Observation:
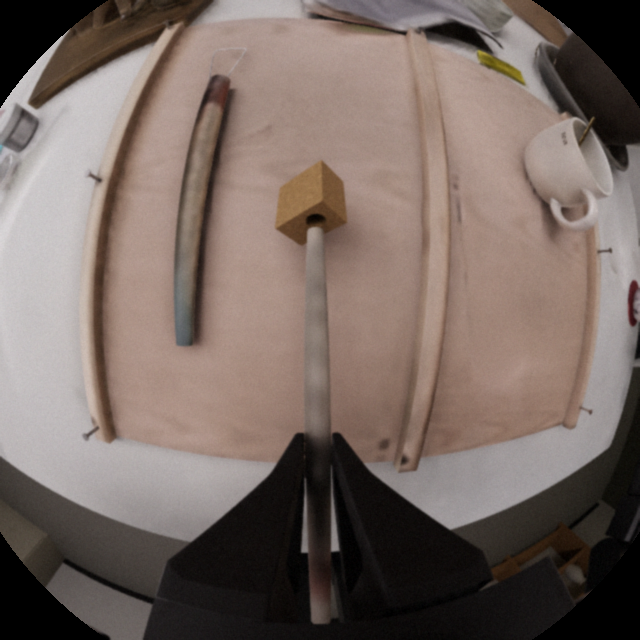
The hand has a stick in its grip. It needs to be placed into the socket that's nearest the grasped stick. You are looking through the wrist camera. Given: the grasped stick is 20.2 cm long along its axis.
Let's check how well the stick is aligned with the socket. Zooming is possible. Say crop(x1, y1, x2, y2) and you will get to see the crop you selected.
crop(250, 170, 370, 290)
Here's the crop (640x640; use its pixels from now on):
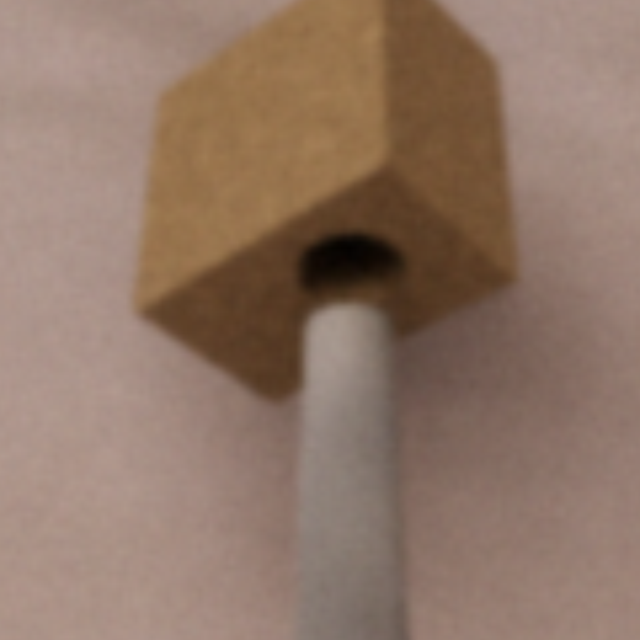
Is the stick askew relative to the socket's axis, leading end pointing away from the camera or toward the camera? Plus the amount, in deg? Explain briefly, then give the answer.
If it were straight, the stick would be seen about 50° from end-on
It's seen about 56° from end-on
Its back end leans 56 - 50 = 6° away from the camera, so its leading end points toward the camera
=> toward, 6°
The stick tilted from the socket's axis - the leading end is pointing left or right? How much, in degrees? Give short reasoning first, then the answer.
Leading end at x=350, y=327
20 mm back along its center line: x=352, y=526
If it were straight, that would be at x=350, y=512
The difference has a component of 1.3 px right
At about 12.04 px/mm, that's 1.3 / 12.04 = 0.1 mm
Its back end leans asin(0.1 / 20) = 0° that way
=> 0°
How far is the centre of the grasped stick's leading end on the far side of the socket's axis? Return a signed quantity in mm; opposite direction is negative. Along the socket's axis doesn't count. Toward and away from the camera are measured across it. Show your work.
Leading end at x=350, y=327, socket at x=351, y=271
Gap along the axis ≈ 3.3 mm
Pushed straight in, it lands at x=350, y=300
Its miss has a component of 29.6 px away from the camera
Scale that way ≈ 7.27 px/mm
Offset = 29.6 / 7.27 = 4.1 mm
=> 4.1
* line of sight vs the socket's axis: 48°
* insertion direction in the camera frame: [-0.01, -0.93, 0.36]
